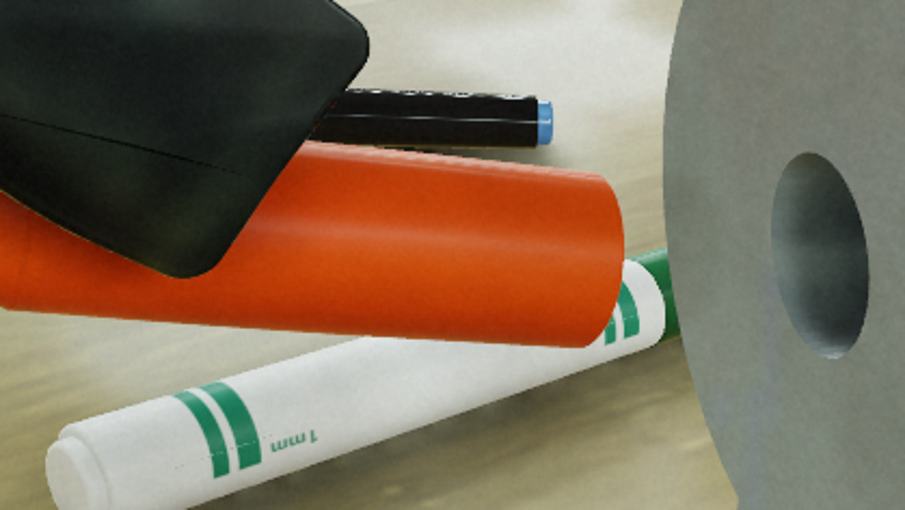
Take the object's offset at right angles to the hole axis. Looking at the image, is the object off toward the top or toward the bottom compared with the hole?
It's off toward the top of the image.

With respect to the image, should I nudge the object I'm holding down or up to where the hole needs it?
down

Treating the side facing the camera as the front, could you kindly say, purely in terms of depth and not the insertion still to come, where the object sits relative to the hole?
Behind it

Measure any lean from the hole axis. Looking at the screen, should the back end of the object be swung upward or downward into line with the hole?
downward

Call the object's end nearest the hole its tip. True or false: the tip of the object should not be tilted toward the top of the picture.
False

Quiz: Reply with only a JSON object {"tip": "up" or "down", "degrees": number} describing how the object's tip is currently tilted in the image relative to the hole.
{"tip": "down", "degrees": 11}

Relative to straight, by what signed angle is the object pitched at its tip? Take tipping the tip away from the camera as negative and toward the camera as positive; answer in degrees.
-4°

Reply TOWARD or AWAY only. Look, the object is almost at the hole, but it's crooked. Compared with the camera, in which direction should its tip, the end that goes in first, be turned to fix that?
TOWARD
